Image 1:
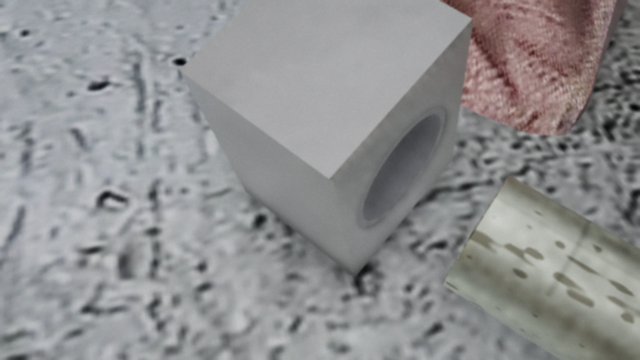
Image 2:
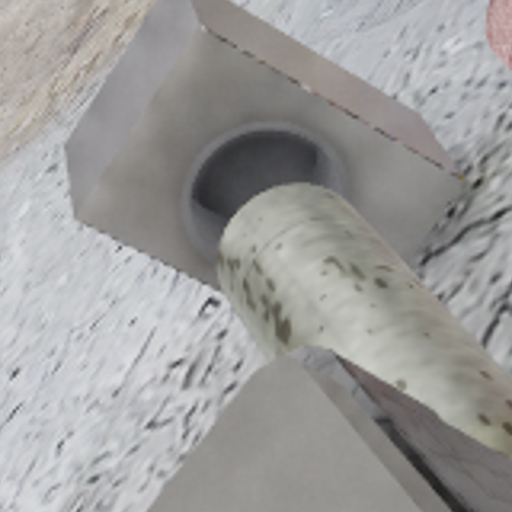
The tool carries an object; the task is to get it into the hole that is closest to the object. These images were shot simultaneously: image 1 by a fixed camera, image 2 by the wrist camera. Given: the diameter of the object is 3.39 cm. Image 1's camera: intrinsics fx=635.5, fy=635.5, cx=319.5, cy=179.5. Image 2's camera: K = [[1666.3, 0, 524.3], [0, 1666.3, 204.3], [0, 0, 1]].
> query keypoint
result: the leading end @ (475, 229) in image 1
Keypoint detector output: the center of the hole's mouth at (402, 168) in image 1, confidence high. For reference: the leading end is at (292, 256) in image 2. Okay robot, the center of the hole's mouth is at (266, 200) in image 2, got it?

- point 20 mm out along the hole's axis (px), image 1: (463, 209)
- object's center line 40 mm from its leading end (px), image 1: (617, 315)
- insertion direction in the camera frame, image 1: [-0.75, -0.55, 0.36]
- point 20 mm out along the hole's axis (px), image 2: (280, 234)
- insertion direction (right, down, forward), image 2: [-0.29, -0.38, 0.88]
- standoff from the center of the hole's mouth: 25.4 mm
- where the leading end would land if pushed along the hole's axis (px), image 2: (274, 212)
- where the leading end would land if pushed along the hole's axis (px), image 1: (399, 177)
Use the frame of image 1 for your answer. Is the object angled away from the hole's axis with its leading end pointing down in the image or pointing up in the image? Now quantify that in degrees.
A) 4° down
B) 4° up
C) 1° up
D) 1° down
A
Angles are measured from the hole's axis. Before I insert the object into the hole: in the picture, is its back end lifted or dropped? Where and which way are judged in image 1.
Lifted
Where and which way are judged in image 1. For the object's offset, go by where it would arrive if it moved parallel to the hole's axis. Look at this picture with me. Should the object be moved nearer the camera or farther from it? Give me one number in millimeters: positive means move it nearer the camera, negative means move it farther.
+2.4 mm
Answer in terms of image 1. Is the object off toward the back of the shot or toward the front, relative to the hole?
Toward the back
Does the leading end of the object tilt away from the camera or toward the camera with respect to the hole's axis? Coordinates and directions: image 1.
toward
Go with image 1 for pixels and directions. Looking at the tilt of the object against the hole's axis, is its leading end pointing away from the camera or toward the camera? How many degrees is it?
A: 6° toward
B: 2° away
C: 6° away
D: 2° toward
A
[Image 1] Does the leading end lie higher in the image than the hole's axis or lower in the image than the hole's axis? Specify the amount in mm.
lower, 2.5 mm
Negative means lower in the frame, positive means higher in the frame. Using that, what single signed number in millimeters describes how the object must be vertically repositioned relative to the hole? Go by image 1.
+2.5 mm
